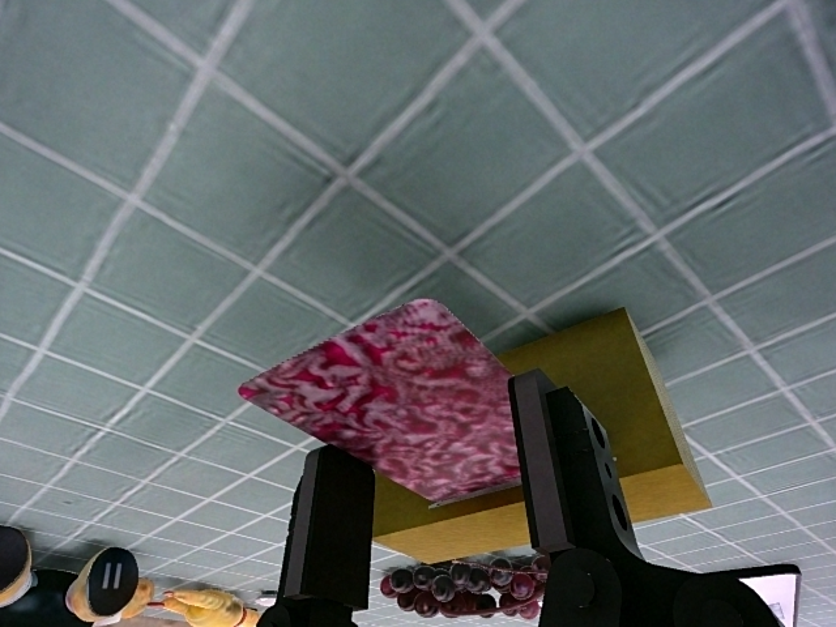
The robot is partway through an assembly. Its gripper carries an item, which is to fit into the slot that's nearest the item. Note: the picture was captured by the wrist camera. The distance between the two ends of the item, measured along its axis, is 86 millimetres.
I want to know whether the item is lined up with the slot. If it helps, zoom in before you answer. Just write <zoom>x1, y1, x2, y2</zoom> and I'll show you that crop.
<zoom>250, 160, 660, 570</zoom>
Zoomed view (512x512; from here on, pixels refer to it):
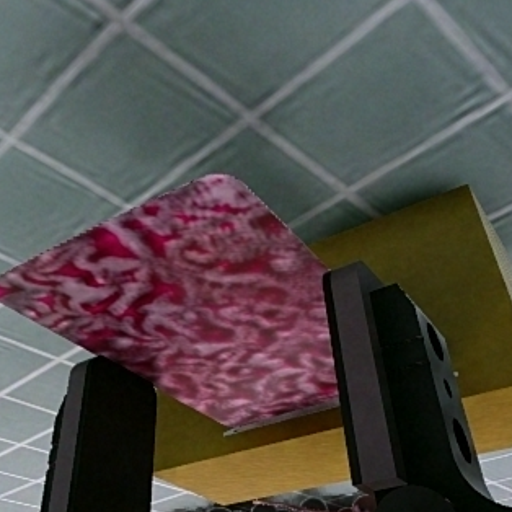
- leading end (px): [326, 402]
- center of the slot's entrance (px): [329, 402]
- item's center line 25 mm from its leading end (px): [275, 366]
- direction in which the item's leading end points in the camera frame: [0.58, 0.54, 0.61]
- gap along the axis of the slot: 1.5 mm
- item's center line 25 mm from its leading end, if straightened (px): [275, 366]
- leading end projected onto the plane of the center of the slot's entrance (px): [328, 404]
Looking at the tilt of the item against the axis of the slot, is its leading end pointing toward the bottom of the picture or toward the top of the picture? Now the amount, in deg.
0°
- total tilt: 0°
